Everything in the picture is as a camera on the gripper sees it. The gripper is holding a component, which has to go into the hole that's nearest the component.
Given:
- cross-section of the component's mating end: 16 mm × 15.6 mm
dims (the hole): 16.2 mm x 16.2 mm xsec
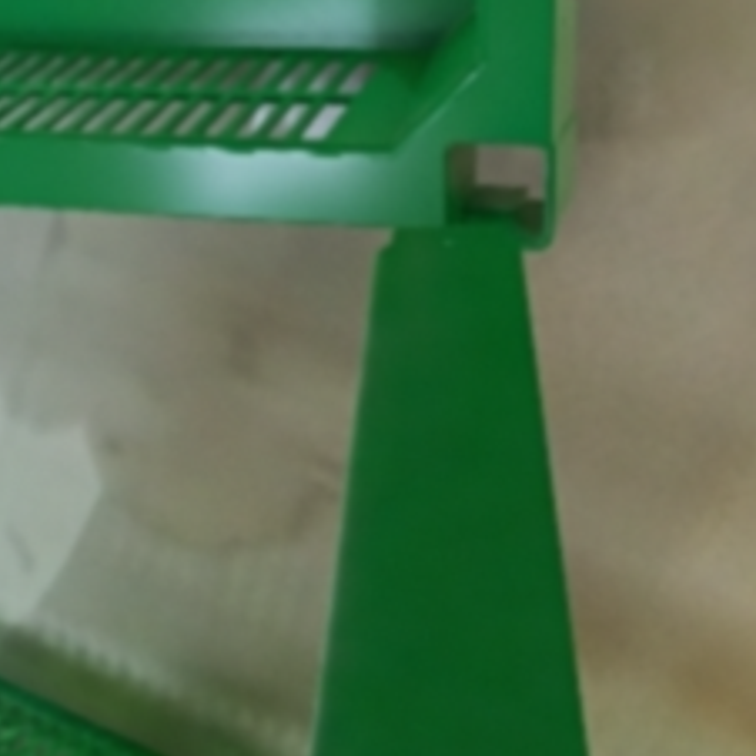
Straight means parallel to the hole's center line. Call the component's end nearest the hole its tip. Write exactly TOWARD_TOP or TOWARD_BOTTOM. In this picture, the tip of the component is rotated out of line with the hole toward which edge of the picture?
TOWARD_TOP
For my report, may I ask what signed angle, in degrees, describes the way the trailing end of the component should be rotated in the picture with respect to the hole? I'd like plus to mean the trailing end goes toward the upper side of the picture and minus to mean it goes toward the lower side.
+3°
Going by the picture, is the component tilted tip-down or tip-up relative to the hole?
tip-up
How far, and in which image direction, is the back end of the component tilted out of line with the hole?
12° to the right
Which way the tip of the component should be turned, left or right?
It should be turned to the right.
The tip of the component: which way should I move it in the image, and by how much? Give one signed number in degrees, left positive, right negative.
-12°
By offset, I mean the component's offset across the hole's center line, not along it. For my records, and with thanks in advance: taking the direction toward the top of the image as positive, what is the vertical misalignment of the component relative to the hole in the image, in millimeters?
-2 mm
